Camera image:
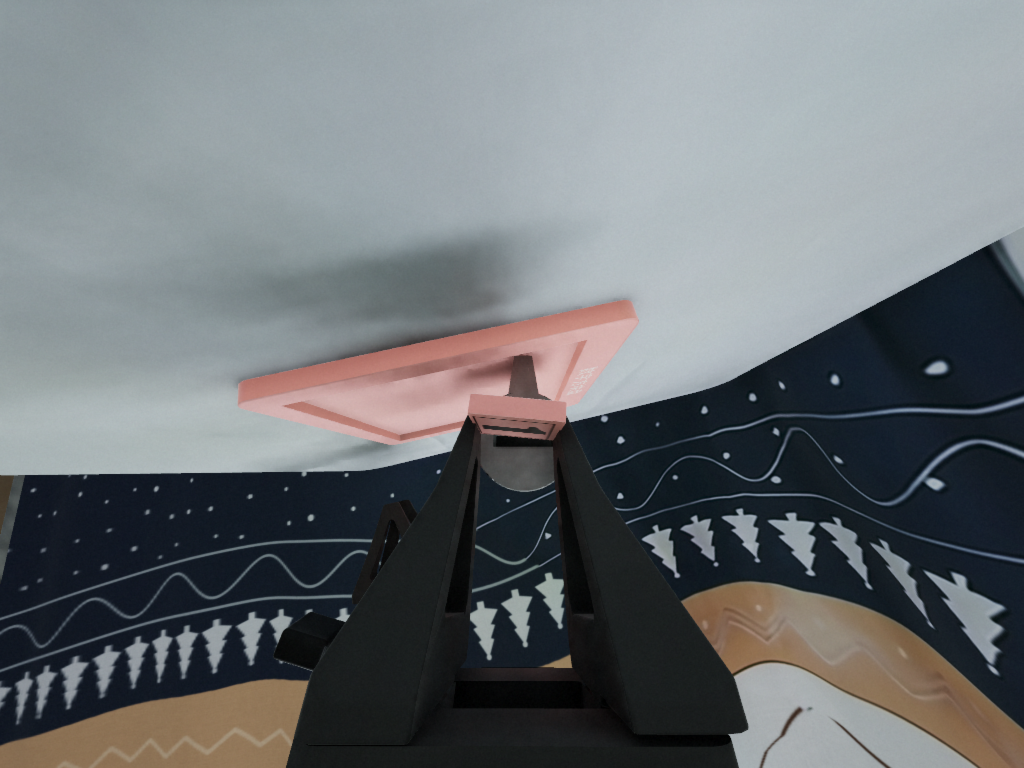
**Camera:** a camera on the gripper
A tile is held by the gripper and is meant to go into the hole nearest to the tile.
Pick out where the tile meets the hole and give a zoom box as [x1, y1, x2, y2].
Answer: [450, 360, 590, 500]
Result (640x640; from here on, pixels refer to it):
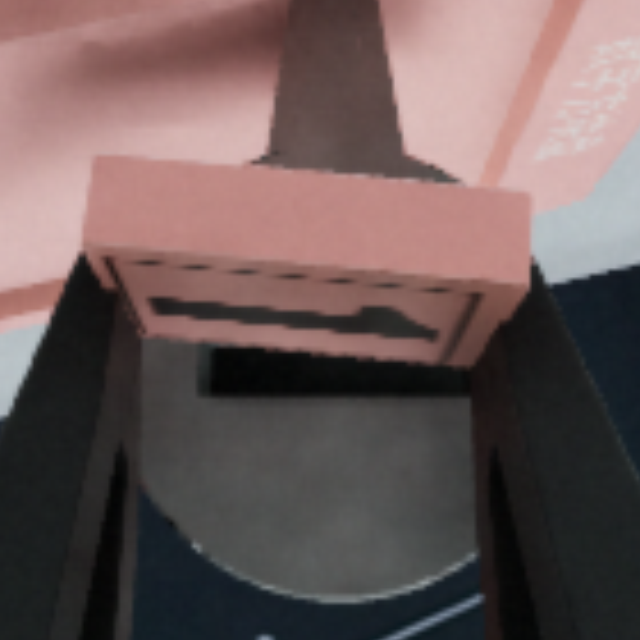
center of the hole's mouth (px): (337, 361)
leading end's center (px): (305, 314)
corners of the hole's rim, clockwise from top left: (198, 327), (476, 326), (479, 396), (197, 397)
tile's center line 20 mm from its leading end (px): (306, 255)
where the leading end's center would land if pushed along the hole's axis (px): (310, 364)
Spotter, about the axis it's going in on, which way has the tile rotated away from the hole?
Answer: Clockwise
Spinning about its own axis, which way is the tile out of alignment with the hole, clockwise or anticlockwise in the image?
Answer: It's out clockwise.
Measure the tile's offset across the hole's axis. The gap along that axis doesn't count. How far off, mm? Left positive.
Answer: 3.0 mm
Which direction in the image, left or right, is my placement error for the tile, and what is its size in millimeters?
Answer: Left, 3.0 mm
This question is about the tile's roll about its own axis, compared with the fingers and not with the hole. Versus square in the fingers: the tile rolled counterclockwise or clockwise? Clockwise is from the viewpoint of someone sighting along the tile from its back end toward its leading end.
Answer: clockwise
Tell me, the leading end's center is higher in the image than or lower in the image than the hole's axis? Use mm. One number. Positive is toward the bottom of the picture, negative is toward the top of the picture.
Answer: 0.3
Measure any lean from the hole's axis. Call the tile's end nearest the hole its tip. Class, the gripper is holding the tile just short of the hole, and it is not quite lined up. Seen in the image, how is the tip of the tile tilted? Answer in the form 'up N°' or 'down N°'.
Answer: down 4°
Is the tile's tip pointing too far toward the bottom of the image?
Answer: Yes
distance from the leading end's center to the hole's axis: 3.0 mm
